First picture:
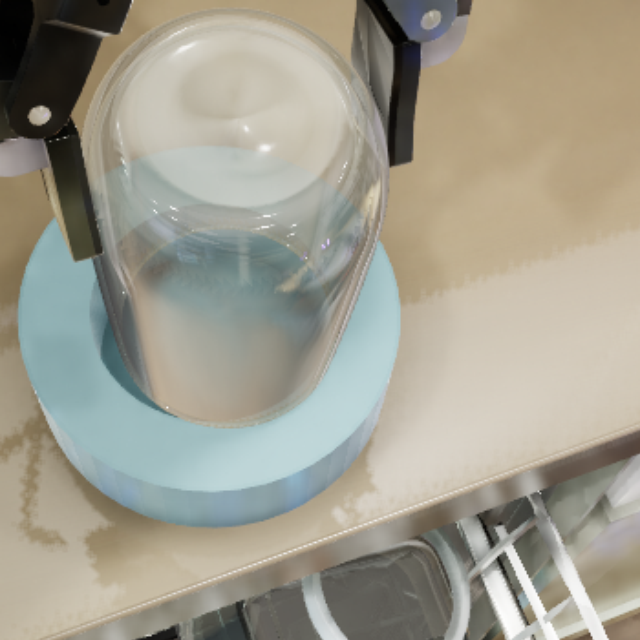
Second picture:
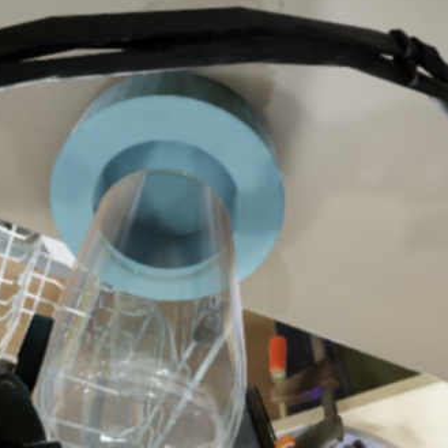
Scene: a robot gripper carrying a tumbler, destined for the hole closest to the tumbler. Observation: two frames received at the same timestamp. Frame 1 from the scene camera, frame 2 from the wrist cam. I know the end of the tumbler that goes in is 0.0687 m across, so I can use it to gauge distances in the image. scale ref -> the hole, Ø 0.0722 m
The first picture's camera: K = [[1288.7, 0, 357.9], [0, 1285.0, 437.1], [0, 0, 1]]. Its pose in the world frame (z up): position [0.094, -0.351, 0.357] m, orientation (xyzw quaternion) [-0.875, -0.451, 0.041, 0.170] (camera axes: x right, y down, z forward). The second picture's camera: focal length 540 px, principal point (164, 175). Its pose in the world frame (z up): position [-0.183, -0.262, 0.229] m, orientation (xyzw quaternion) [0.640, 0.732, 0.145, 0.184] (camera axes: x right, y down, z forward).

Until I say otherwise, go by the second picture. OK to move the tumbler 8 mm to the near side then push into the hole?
No. Tilt the tumbler's back end 3 degrees to the near side, pivoting on its leading end. Then make that move, and guide it straight in.
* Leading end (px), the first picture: (227, 324)
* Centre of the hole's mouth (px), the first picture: (211, 309)
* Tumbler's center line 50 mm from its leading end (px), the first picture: (231, 251)
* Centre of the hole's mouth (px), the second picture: (165, 208)
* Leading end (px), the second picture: (163, 226)
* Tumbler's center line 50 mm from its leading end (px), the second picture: (153, 297)
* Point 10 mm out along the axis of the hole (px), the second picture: (163, 219)
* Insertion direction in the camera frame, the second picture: [0.08, -0.45, 0.89]
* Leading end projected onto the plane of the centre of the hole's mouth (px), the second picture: (164, 222)
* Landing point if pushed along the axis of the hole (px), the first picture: (227, 329)
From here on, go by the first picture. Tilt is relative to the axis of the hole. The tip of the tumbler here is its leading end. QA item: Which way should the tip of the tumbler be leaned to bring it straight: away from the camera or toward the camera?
The tip should be leaned 2° toward the camera.
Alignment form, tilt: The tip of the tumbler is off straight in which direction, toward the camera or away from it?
The tip is off straight by 2° away from the camera.
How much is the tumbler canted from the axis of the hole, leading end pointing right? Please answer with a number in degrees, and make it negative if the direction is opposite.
-2
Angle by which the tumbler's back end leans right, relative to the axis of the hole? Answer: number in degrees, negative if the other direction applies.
+2
